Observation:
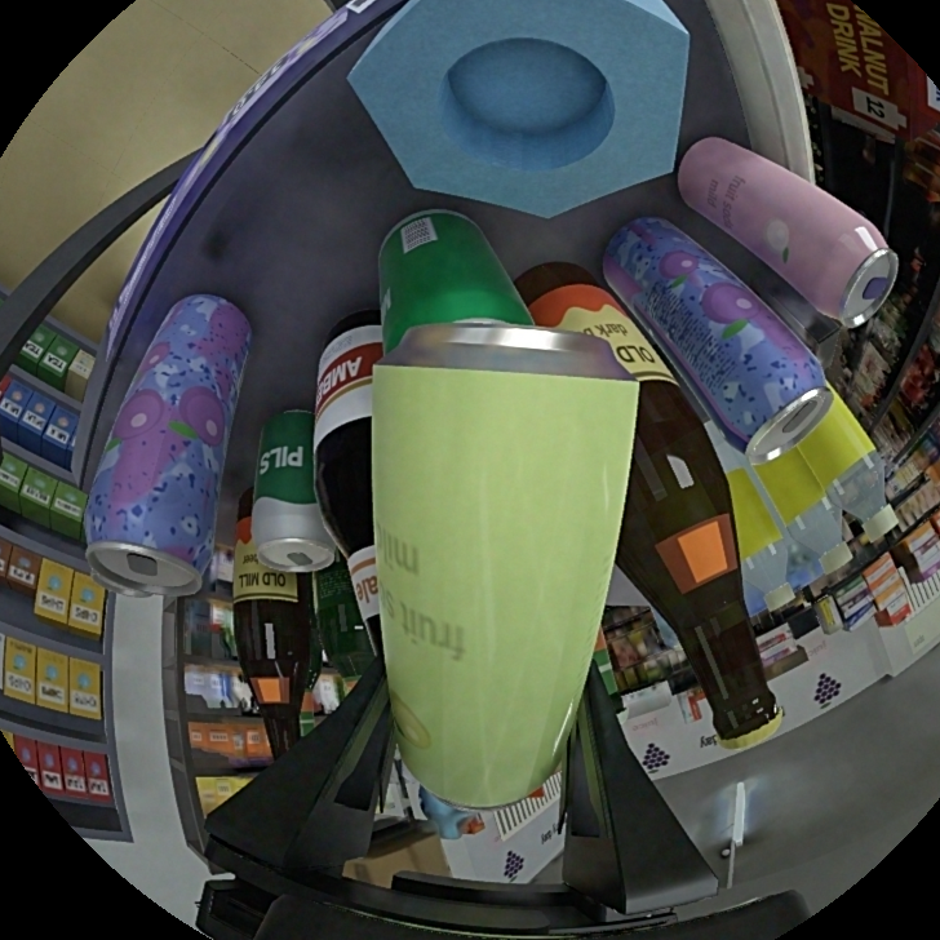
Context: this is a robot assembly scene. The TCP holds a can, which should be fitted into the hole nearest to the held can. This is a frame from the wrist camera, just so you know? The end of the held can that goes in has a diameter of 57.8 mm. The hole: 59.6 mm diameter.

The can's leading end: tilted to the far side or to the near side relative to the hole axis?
near side
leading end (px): (508, 333)
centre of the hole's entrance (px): (525, 111)
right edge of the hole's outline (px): (613, 122)
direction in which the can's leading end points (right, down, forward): [0.06, -0.98, -0.20]
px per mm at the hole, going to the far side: 2.2
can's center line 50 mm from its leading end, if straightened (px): (491, 567)
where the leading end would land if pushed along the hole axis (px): (522, 109)
